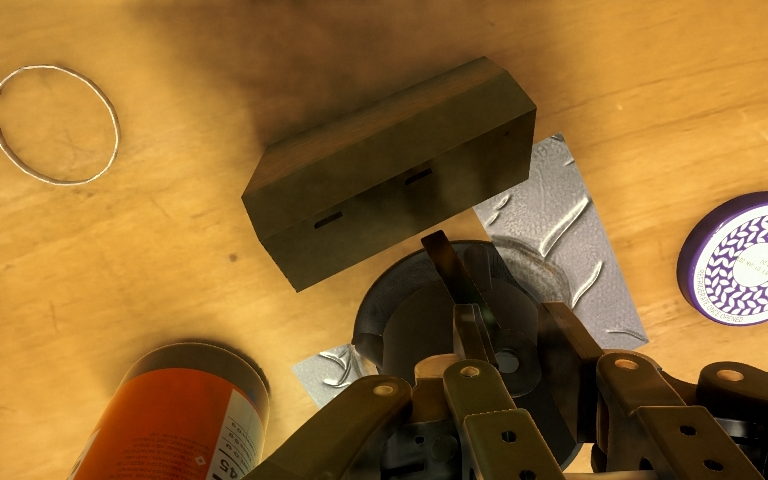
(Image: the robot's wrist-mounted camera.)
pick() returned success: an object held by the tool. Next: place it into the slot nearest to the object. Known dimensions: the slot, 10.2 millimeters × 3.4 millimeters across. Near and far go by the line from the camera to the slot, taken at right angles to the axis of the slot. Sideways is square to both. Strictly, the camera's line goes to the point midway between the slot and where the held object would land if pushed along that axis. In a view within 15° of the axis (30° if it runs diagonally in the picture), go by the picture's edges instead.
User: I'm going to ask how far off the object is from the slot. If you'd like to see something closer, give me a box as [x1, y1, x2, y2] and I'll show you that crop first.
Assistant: [360, 160, 540, 340]
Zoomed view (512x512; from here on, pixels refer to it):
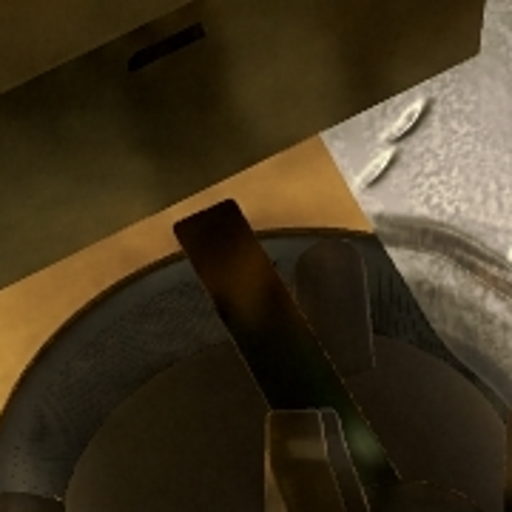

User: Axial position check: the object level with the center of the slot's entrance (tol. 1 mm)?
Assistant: no
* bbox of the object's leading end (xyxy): [170, 195, 232, 226]
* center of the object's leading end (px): (201, 210)
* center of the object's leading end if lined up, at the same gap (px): (233, 152)
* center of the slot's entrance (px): (167, 46)
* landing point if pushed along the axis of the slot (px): (139, 106)

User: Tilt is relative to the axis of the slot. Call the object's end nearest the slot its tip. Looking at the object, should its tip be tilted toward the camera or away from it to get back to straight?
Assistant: away

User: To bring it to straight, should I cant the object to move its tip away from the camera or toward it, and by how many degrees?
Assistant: Tip away from the camera, 3°
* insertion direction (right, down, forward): [-0.42, -0.77, 0.48]

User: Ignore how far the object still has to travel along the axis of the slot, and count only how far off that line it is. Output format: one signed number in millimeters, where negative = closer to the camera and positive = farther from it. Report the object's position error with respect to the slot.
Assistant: 8

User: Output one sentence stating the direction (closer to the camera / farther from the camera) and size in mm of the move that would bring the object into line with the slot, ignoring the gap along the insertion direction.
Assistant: Move it 8 mm closer to the camera.
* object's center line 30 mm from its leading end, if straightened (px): (331, 427)
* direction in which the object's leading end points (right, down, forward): [-0.43, -0.79, 0.44]
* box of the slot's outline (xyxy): [128, 22, 207, 72]
